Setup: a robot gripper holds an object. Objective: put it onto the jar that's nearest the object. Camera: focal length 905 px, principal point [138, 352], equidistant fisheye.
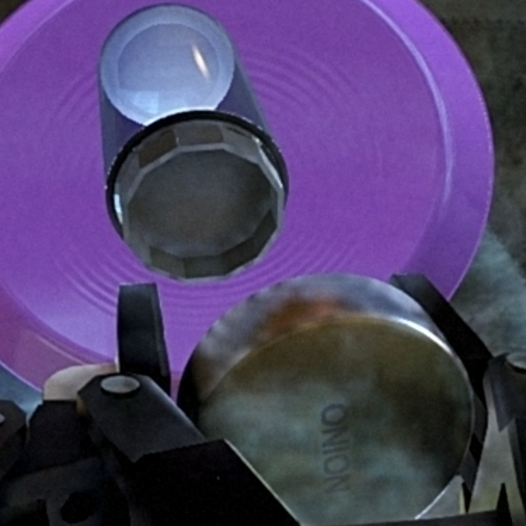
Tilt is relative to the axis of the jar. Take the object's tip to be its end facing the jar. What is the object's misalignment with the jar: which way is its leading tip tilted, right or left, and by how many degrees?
Left, 3 degrees

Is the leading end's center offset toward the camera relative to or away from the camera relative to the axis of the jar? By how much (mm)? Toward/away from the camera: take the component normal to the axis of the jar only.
9.5 mm toward

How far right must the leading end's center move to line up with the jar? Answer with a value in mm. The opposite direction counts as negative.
-11.1

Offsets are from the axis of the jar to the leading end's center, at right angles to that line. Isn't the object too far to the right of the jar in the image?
Yes

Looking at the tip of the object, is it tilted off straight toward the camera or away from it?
Away
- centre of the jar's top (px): [203, 216]
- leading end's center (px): [315, 400]
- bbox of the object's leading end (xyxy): [176, 272, 447, 509]
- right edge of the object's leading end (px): [446, 360]
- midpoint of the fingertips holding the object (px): [270, 322]
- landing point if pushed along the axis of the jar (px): [242, 167]
